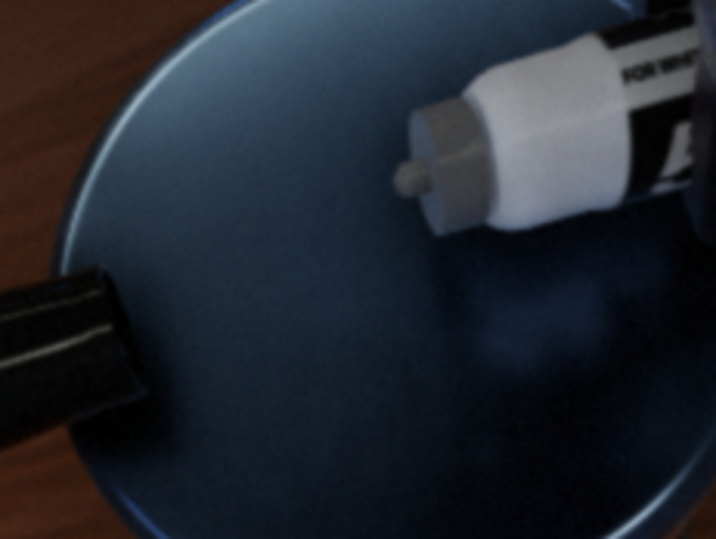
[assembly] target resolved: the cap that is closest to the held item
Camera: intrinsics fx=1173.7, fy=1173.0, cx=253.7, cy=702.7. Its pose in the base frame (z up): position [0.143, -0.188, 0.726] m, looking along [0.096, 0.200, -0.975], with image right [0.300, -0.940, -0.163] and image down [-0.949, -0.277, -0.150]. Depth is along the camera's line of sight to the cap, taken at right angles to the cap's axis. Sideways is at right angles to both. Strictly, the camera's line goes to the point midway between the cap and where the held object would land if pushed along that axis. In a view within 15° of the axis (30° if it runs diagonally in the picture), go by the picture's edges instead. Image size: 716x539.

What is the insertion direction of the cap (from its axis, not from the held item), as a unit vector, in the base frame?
[-0.54, 0.84, 0.00]
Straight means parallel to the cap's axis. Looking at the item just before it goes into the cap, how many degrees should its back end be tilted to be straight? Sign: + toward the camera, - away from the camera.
+5°
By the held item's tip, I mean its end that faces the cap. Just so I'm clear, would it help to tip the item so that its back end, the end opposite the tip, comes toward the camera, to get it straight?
Yes
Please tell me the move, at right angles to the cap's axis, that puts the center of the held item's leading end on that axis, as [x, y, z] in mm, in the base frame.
[-2.2, -1.4, -6.4]
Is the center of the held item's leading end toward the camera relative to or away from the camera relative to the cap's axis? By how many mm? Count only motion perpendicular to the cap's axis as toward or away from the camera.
Hard to tell from this view: somewhere between 7.0 mm toward and 5.0 mm away. I'd look again from closer, or from another side.
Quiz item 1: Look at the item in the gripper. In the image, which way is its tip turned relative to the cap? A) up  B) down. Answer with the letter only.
A
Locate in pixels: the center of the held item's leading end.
(393, 184)
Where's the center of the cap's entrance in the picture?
(124, 329)
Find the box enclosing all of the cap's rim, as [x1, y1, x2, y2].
[102, 268, 144, 389]
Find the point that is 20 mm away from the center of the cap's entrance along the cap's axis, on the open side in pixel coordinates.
(288, 275)
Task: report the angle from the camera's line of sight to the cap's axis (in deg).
83°
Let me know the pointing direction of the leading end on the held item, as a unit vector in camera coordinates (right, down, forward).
[-0.96, 0.27, 0.03]
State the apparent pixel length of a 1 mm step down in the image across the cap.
9.0
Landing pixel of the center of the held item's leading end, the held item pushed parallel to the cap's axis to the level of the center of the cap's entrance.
(103, 282)
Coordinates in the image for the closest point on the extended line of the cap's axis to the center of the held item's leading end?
(402, 237)
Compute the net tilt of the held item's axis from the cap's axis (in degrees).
5°
